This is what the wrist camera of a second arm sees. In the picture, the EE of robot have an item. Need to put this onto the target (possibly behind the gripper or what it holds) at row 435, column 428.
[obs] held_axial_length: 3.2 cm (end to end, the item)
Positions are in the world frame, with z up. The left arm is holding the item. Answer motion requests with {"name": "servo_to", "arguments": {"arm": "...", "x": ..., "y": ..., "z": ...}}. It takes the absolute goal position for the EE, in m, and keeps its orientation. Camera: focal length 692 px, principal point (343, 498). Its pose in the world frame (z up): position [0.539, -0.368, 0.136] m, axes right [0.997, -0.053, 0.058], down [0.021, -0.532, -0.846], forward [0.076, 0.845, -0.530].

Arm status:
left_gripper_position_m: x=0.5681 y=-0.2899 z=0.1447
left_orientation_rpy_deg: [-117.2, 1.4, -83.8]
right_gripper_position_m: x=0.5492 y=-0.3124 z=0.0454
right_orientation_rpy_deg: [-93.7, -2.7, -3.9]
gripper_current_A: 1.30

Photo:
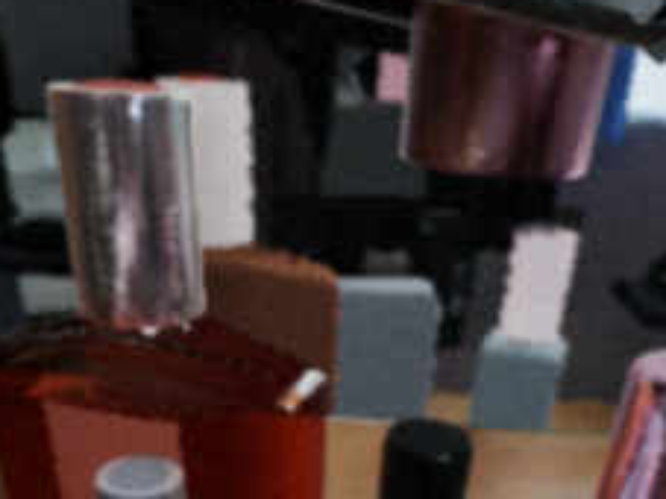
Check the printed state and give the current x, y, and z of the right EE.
x=0.5492 y=-0.3124 z=0.0454
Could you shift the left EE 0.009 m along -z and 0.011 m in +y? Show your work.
Now at x=0.5681 y=-0.2899 z=0.1447
Move by x=0.0000 y=0.0110 z=-0.0090
x: 0.5681 + 0.0000 = 0.5681
y: -0.2899 + 0.0110 = -0.2789
z: 0.1447 - 0.0090 = 0.1357
So: {"name": "servo_to", "arguments": {"arm": "left", "x": 0.5681, "y": -0.2789, "z": 0.1357}}
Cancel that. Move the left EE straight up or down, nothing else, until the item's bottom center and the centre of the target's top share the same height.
{"name": "servo_to", "arguments": {"arm": "left", "x": 0.5681, "y": -0.2899, "z": 0.1138}}
